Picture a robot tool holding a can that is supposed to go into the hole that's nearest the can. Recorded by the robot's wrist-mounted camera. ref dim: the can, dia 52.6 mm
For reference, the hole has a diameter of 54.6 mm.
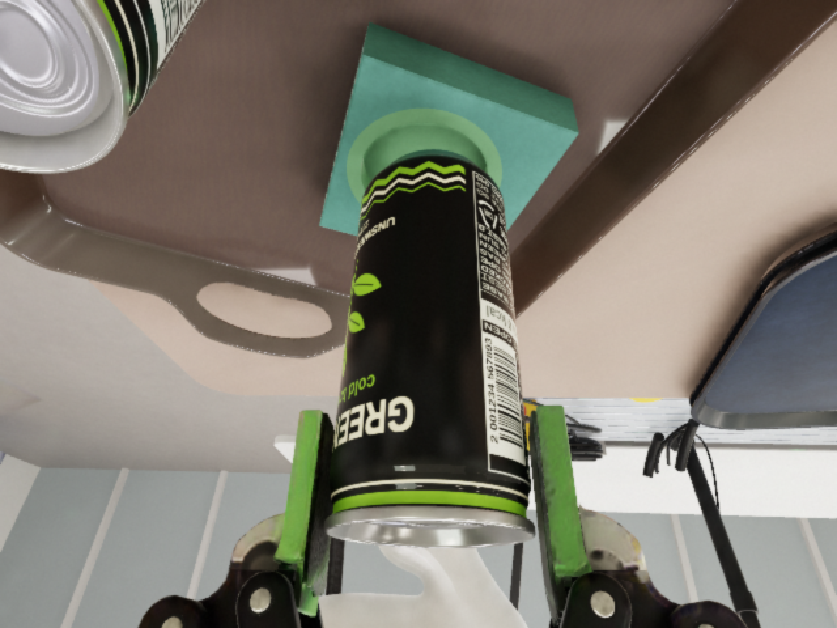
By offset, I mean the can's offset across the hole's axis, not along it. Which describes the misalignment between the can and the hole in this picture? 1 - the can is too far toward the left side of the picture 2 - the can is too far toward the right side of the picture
2
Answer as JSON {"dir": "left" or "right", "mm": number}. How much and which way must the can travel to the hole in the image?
{"dir": "left", "mm": 4}
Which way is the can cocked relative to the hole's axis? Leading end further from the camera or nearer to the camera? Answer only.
Nearer
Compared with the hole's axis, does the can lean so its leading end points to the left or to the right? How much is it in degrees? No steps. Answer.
Left, 1 degree
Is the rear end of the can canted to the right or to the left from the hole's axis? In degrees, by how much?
Right, 1 degree
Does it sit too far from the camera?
No.
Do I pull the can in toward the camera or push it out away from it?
Push it out away from the camera, 13 mm.
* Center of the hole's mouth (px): (423, 178)
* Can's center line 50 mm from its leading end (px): (431, 304)
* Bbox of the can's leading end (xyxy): [375, 147, 489, 232]
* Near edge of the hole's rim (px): (426, 122)
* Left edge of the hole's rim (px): (360, 175)
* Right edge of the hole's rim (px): (487, 181)
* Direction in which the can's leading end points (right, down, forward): [0.02, -0.85, 0.52]
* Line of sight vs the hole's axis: 41 degrees
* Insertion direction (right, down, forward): [0.05, -0.83, 0.55]
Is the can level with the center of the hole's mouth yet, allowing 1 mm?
No
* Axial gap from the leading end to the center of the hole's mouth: 24 mm
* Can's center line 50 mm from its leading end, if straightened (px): (427, 301)
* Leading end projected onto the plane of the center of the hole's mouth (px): (434, 153)
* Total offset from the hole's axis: 14 mm
